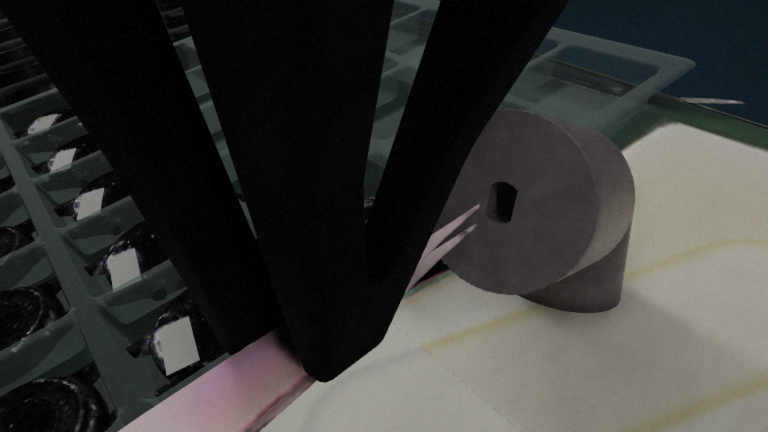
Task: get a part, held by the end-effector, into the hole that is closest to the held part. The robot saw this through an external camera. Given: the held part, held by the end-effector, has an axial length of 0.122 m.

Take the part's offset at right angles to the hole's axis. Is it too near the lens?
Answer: No
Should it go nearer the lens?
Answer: Yes
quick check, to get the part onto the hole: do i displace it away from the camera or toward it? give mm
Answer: toward the camera, 6.1 mm
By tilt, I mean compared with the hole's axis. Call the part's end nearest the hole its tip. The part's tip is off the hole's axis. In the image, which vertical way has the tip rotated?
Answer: Up
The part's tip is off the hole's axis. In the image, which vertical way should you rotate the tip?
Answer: Down
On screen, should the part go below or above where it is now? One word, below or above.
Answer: above
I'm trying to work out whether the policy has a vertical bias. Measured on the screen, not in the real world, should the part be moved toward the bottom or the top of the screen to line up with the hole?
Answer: Top
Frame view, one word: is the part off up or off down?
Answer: down
